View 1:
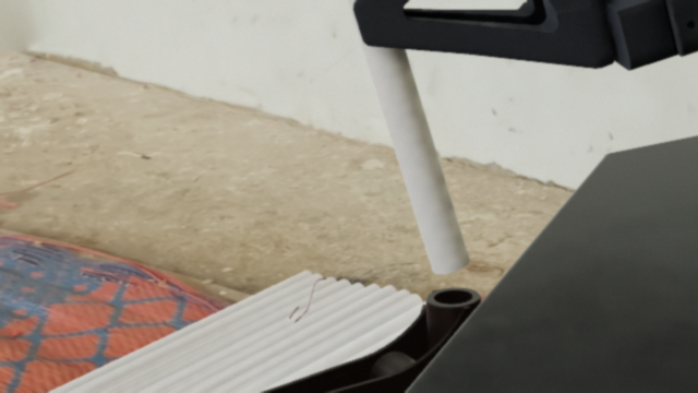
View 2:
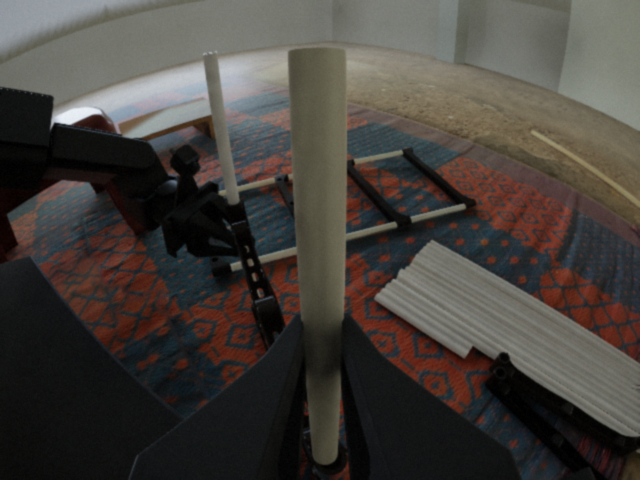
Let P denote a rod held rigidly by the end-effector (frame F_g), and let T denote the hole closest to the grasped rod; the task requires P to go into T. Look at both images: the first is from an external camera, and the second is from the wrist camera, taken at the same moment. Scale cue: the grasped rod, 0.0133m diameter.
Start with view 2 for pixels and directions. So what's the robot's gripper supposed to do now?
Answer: Swing the rod's top 13° down in the image, pivoting on its leading end. Move the rod 3.2 mm right and 0.5 mm down in the image. Then slide it straight in.
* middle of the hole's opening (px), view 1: [453, 297]
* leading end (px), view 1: [451, 265]
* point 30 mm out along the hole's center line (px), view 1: [448, 216]
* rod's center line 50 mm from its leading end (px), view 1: [409, 132]
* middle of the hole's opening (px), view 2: [330, 459]
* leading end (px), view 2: [324, 454]
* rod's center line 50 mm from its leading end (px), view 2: [324, 406]
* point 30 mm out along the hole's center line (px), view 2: [331, 448]
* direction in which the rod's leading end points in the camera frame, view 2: [0.02, 0.89, 0.45]
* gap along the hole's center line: 13.0 mm
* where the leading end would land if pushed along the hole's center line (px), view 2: [325, 458]
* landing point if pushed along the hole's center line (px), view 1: [453, 300]
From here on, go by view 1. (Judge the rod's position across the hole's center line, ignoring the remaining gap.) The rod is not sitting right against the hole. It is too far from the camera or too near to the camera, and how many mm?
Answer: Too near to the camera, by 3.2 mm.
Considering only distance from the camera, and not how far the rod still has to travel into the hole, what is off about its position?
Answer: It is too close to the camera
